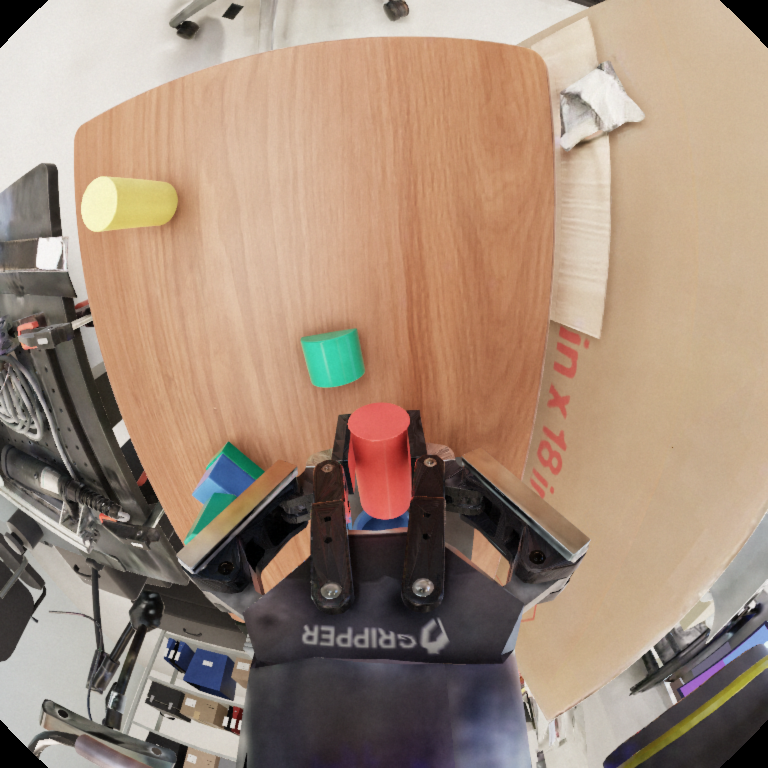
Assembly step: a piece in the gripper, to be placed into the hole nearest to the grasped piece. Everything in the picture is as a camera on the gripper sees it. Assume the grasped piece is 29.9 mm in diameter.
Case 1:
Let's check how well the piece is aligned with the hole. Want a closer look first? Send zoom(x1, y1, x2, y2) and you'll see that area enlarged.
zoom(300, 390, 490, 580)
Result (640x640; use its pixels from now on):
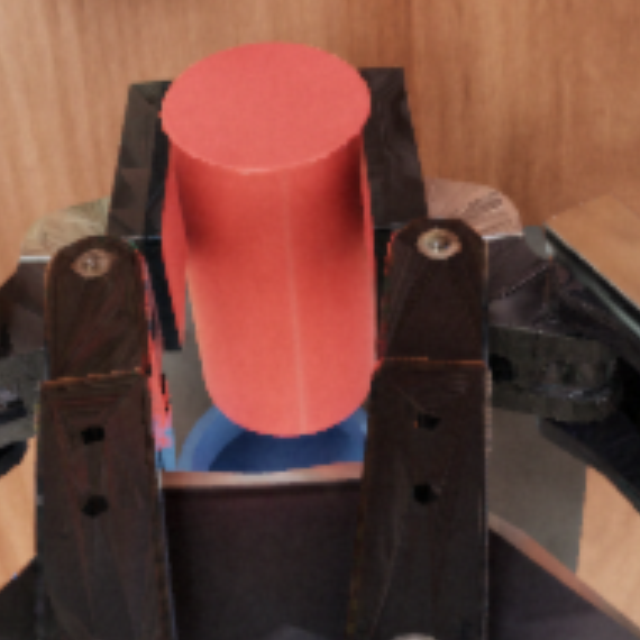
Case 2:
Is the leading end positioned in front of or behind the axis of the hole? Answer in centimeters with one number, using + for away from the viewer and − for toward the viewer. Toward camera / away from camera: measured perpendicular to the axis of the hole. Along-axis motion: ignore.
1.69
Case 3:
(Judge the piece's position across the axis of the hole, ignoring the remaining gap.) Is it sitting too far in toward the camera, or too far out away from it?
Too far out away from it
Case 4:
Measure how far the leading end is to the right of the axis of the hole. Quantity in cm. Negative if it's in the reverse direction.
0.63
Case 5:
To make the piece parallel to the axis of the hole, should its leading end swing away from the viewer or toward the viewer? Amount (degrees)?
5.8° away
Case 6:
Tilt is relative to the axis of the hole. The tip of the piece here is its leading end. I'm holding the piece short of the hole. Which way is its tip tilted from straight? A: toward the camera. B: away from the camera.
A
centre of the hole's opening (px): [280, 466]
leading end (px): [289, 369]
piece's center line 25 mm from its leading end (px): [280, 273]
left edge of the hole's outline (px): [191, 490]
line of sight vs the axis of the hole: 28.0°
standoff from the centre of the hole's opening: 0.25 cm
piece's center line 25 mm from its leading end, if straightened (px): [268, 289]
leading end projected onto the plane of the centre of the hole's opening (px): [291, 377]
